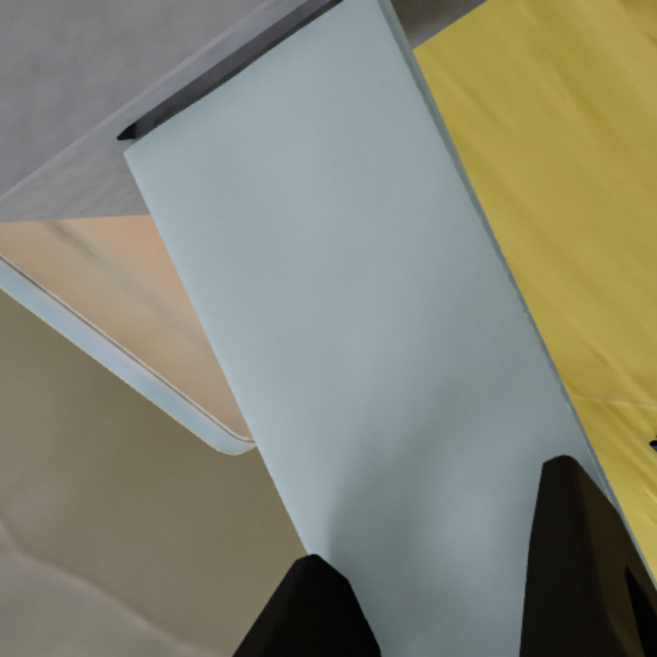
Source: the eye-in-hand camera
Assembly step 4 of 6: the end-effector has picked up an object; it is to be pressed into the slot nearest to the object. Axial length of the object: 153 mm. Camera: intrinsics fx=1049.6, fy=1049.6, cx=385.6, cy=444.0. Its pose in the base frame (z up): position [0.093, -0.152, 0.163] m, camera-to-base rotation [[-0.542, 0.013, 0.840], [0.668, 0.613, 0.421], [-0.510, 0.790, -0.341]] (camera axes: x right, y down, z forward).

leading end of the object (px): (241, 71)
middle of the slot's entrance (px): (245, 51)
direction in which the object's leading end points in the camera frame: [-0.43, -0.90, -0.04]

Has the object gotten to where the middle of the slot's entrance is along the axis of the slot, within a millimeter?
yes
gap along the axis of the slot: 0.9 mm
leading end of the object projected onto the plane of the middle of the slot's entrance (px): (238, 65)

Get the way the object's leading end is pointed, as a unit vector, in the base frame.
[0.19, -0.86, -0.48]

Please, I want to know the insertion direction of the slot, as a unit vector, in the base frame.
[0.19, -0.87, -0.45]

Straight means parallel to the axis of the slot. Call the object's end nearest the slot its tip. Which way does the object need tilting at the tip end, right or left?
Left

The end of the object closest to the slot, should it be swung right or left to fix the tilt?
It should be swung left.

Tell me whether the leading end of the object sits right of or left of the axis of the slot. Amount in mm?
1.6 mm left

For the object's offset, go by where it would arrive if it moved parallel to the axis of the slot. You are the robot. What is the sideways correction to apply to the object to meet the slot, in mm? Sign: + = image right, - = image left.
+1.6 mm

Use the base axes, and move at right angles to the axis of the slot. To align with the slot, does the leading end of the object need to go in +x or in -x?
-x

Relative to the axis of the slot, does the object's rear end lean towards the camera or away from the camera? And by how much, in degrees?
1 degree towards

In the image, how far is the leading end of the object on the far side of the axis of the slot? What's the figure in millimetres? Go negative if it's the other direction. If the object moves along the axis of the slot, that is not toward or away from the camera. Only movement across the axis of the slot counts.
+3.4

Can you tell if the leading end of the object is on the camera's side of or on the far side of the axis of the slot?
far side
